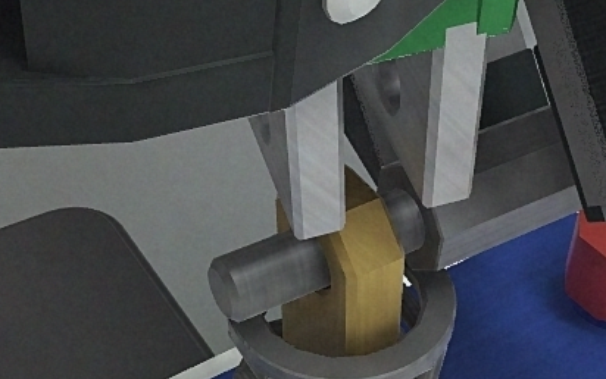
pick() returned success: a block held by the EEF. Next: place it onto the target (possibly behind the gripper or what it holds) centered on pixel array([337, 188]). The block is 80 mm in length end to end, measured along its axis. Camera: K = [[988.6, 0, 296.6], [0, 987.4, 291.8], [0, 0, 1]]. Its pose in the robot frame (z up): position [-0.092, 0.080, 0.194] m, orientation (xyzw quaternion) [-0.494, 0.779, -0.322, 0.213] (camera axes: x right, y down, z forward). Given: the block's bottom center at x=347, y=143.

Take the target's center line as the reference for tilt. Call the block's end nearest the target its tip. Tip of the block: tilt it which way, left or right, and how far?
2° to the left

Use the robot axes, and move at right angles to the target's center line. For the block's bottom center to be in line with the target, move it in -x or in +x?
-x

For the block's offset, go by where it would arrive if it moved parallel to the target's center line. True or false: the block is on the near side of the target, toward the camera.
False

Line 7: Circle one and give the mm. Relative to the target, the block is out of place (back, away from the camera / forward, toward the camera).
Back, away from the camera, 1.8 mm

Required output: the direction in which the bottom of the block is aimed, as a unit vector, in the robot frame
[0.08, -0.08, -0.99]

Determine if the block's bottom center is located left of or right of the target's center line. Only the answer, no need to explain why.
Right

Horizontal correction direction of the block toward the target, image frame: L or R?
L

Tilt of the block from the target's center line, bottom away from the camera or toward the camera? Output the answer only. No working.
Away

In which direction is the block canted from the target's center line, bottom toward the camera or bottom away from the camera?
Away

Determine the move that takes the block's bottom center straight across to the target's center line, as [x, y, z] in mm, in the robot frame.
[-1.1, 1.7, 0.0]

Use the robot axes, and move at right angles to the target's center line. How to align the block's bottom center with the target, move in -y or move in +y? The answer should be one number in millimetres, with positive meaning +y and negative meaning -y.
1.7

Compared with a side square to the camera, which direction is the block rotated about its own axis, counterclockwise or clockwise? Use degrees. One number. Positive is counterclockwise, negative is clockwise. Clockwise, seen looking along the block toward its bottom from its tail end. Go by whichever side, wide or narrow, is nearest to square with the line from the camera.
18
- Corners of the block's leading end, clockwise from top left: x=235, y=92, x=390, y=57, x=473, y=201, x=297, y=246
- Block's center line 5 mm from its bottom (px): x=347, y=109
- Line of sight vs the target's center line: 51°
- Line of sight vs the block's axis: 48°
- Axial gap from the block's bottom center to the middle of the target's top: 4.9 mm
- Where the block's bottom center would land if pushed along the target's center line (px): x=346, y=178
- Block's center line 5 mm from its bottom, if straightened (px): x=348, y=106
